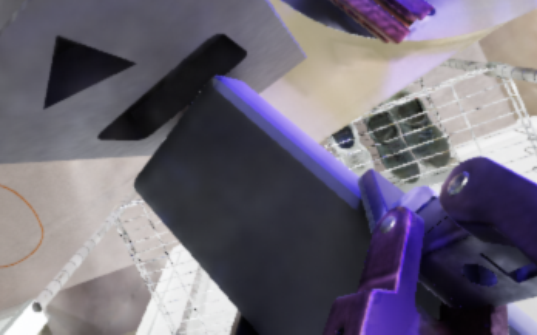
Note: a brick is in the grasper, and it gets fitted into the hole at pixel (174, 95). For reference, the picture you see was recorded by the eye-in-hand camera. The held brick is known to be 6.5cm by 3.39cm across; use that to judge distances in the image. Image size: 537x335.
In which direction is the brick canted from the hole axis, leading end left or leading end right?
left
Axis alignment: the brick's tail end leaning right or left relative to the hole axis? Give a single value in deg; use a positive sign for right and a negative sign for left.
15
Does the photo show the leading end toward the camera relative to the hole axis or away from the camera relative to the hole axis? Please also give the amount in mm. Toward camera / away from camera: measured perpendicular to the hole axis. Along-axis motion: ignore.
away, 19.3 mm
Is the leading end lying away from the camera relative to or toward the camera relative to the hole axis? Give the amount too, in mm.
away, 19.3 mm
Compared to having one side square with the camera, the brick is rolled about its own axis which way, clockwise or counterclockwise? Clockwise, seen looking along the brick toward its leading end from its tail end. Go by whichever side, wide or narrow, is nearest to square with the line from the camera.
counterclockwise
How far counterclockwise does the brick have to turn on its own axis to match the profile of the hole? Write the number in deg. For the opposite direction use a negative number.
-3
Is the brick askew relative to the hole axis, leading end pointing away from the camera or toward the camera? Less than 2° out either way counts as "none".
none
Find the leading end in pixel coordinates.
[184, 128]
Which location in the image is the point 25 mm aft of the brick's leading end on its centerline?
[223, 165]
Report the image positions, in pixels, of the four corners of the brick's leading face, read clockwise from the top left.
[210, 72], [234, 77], [163, 170], [128, 182]
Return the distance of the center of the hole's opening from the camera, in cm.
14.0 cm
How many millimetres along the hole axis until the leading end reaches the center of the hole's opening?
8.4 mm
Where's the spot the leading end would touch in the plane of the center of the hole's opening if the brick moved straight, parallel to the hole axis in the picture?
[175, 113]
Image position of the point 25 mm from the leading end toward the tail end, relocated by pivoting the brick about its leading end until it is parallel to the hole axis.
[211, 175]
